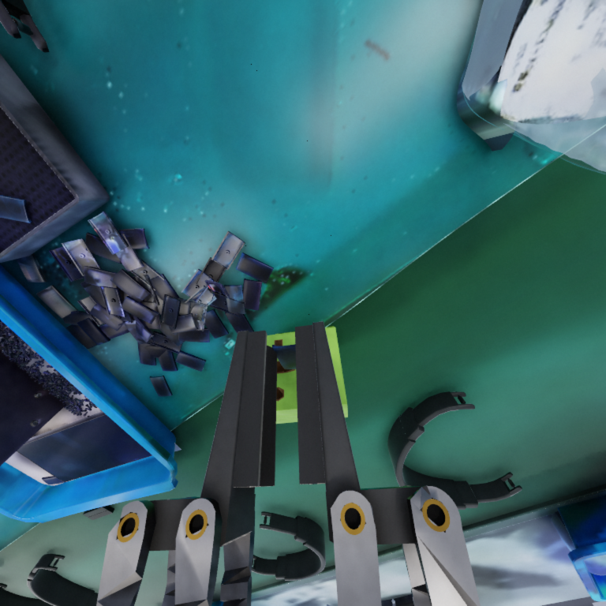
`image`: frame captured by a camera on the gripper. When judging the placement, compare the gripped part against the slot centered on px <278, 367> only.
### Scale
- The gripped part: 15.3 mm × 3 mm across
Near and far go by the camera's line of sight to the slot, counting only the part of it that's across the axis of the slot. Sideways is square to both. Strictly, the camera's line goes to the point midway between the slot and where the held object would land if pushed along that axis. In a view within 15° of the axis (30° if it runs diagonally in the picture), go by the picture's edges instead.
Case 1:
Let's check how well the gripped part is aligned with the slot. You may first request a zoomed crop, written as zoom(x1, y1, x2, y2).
zoom(220, 300, 360, 440)
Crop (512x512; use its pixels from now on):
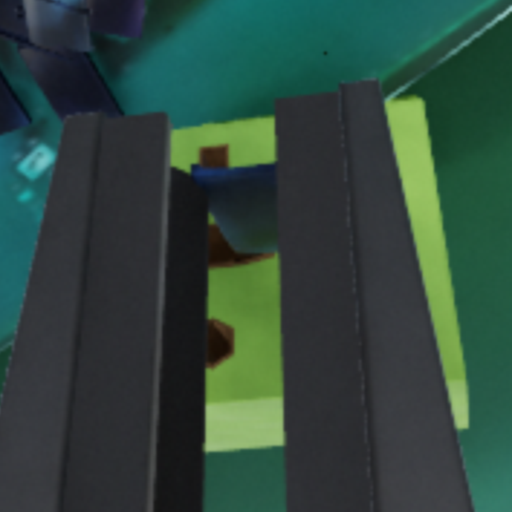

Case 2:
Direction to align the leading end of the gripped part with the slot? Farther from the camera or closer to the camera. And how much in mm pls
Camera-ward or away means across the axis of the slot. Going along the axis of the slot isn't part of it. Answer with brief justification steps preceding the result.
Leading end at (283, 244), slot at (213, 245)
Gap along the axis ≈ 14.9 mm
Pushed straight in, it lands at (298, 277)
Its miss has a component of 72.2 px closer to the camera
Scale that way ≈ 5.45 px/mm
Offset = 72.2 / 5.45 = 13.2 mm
=> farther, 13.2 mm

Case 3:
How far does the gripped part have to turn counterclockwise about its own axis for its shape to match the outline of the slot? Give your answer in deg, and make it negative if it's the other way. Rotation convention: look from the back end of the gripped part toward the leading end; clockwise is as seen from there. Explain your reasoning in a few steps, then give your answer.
Across its leading end, its midline runs from (234, 250) to (332, 239)
Matched to the slot, that would run from (234, 250) to (332, 239)
So it's rolled about 0°
=> 0

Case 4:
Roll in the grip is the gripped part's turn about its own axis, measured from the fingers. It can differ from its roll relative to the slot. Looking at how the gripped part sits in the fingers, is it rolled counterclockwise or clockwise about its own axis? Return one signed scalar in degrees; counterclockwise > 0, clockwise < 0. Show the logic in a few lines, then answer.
Across its leading end, its midline runs from (234, 250) to (332, 239)
Square in the fingers, that would run from (234, 249) to (332, 239)
So it's rolled about 0°
=> 0

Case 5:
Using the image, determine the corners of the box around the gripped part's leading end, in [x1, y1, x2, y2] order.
[234, 232, 332, 255]

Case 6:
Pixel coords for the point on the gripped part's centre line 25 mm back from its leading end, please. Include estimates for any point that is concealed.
(251, 175)

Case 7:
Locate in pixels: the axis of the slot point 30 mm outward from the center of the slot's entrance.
(164, 170)

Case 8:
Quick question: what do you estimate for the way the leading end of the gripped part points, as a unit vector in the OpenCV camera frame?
[0.15, 0.58, 0.80]

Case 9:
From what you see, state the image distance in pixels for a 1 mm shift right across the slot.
5.9

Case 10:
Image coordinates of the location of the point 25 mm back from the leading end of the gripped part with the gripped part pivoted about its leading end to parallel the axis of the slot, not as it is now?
(250, 175)

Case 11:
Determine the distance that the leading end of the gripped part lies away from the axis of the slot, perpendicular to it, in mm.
16.5 mm
